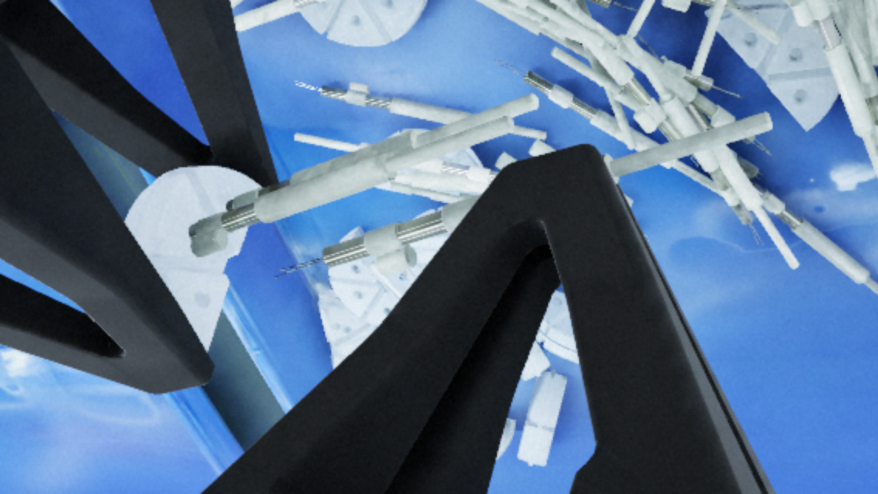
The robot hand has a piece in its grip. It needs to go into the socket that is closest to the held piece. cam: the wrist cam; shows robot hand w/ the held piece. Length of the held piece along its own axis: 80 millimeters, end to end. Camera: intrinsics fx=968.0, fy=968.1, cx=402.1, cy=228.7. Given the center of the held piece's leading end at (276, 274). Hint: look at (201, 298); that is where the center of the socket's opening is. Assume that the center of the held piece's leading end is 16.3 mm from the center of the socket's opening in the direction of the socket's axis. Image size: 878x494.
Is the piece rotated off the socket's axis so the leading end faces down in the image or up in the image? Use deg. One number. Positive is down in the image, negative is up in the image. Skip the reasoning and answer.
1
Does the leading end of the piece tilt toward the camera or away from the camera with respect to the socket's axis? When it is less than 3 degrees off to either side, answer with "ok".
toward
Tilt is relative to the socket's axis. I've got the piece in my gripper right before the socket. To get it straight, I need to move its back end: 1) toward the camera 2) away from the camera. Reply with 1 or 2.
1
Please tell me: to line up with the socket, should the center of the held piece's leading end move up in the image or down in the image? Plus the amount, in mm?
down, 0.4 mm
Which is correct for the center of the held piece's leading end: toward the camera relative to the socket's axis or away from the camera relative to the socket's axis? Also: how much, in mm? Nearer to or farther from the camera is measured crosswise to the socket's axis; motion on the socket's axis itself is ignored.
away, 1.6 mm
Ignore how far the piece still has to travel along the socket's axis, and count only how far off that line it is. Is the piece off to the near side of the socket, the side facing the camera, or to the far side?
far
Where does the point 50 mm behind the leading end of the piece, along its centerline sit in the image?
(552, 188)
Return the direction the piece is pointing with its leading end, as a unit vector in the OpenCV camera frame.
[-0.84, 0.26, 0.47]
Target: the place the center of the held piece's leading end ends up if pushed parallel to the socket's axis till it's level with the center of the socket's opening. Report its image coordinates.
(207, 294)
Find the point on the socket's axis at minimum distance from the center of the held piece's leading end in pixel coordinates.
(271, 277)
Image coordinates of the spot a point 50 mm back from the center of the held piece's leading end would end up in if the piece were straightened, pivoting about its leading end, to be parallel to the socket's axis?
(545, 194)
